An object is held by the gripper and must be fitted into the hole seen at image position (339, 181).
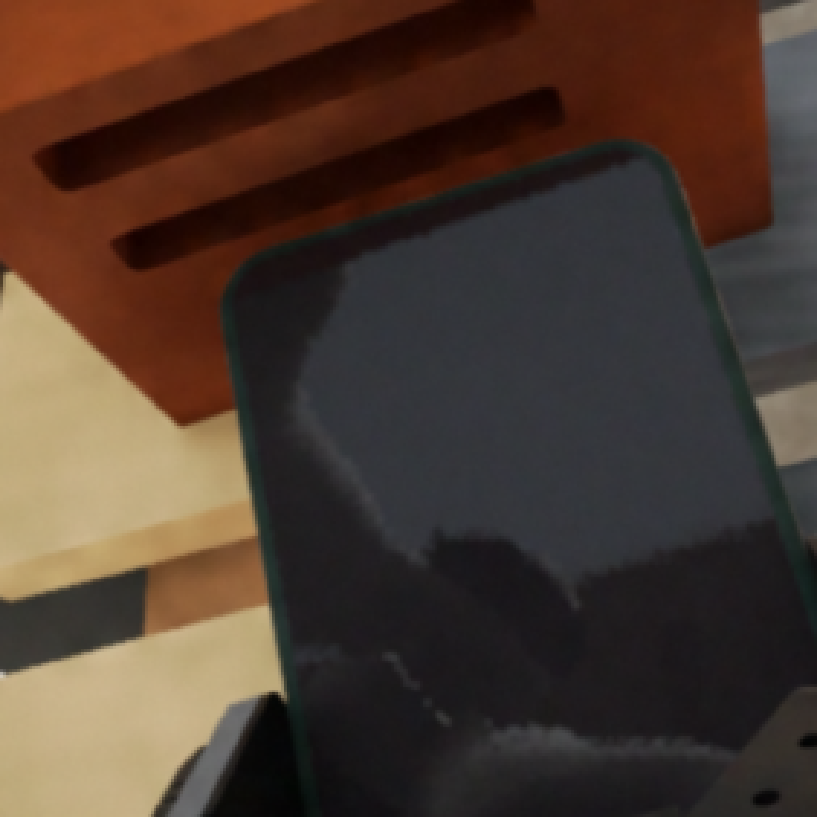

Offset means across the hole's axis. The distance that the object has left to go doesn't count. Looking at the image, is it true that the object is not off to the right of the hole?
No
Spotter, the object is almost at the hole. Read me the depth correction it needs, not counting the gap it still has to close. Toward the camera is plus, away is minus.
+1.4 mm
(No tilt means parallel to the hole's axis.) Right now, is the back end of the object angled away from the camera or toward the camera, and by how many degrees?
Away from the camera, 7 degrees
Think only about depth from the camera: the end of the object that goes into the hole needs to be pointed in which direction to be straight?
Away from the camera
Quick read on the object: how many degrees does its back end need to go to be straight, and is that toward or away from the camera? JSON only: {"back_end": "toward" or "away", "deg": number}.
{"back_end": "toward", "deg": 7}
